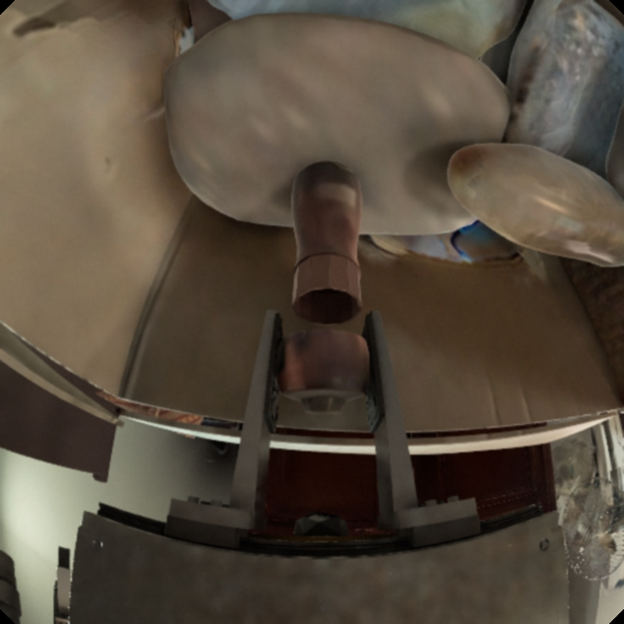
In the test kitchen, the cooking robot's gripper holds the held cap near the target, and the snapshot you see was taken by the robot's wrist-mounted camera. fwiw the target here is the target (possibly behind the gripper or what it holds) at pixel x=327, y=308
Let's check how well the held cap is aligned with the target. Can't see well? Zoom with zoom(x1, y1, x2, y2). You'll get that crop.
zoom(230, 250, 420, 440)
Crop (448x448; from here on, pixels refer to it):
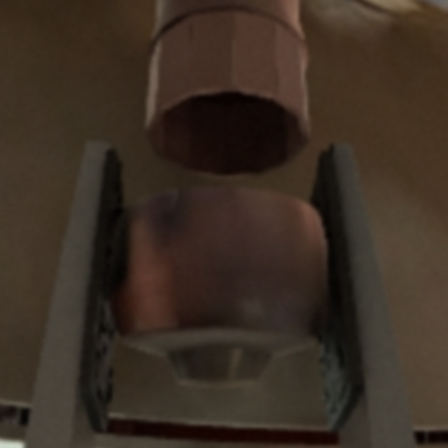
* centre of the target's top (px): [228, 137]
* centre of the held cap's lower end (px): [219, 224]
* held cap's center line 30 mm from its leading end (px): [218, 380]
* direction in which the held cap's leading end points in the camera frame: [0.02, -0.90, 0.43]
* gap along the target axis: 21 mm
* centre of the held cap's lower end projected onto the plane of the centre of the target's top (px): [220, 132]
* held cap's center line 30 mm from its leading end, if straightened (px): [217, 376]
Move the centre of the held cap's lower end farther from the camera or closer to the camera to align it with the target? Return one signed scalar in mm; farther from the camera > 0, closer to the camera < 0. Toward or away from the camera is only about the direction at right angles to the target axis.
2
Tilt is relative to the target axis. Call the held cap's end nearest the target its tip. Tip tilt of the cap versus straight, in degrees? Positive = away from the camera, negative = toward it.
-7.7°
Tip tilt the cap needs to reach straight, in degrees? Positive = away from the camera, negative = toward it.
+7.7°
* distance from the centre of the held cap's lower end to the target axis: 2 mm
